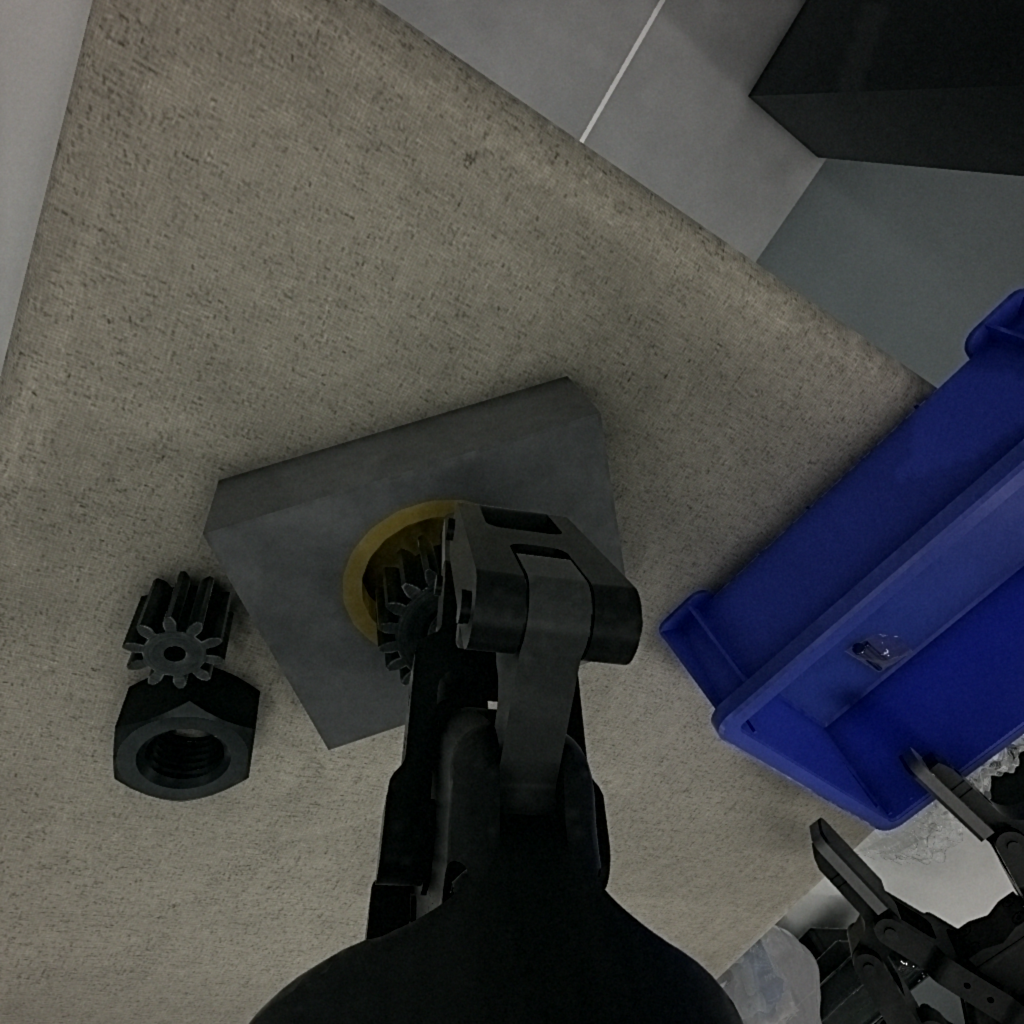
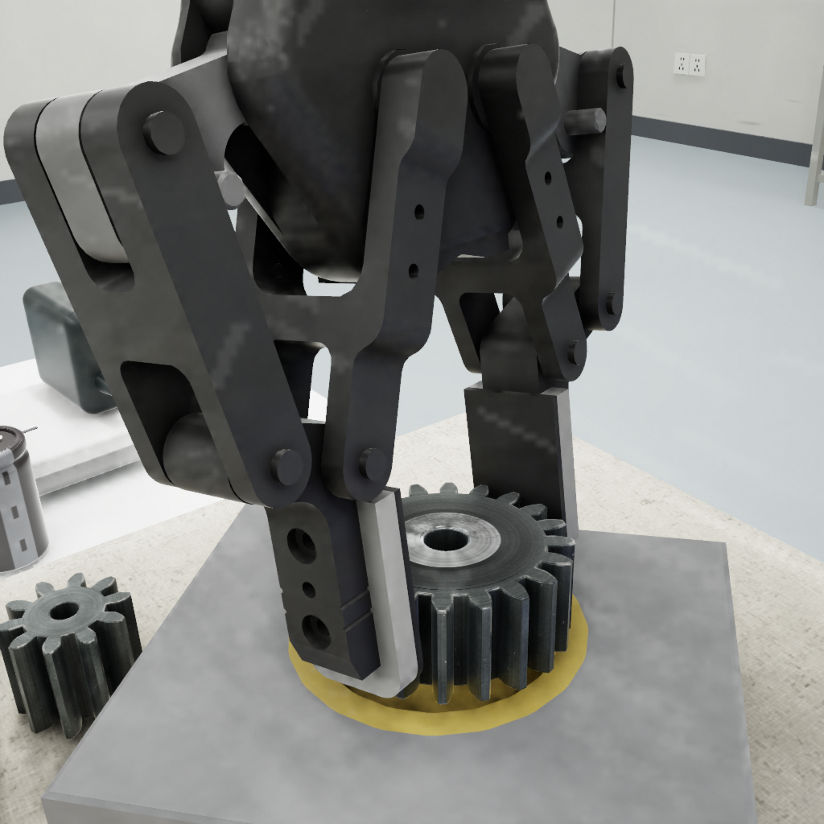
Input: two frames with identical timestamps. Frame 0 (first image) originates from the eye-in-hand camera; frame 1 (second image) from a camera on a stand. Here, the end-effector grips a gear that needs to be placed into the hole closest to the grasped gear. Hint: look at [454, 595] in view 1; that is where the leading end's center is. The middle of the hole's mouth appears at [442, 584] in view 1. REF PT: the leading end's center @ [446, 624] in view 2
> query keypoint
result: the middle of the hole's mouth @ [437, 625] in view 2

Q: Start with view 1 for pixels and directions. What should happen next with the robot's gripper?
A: Tilt the gear's back end 4.0° farther from the camera, pivoting on its leading end. Shift the gear 2.9 mm left and 3.1 mm closer to the camera. Then push it straight in.
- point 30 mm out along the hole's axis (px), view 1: [457, 646]
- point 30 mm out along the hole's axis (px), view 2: [433, 503]
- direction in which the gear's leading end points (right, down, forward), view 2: [0.02, 0.92, 0.38]
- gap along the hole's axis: 3.3 mm
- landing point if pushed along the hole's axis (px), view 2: [446, 637]
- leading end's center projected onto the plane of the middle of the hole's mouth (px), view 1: [452, 589]
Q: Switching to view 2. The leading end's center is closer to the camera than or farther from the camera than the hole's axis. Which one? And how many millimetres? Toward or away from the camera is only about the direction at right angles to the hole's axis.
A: closer, 3.8 mm
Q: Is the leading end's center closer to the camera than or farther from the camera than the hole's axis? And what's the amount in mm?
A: closer, 3.8 mm
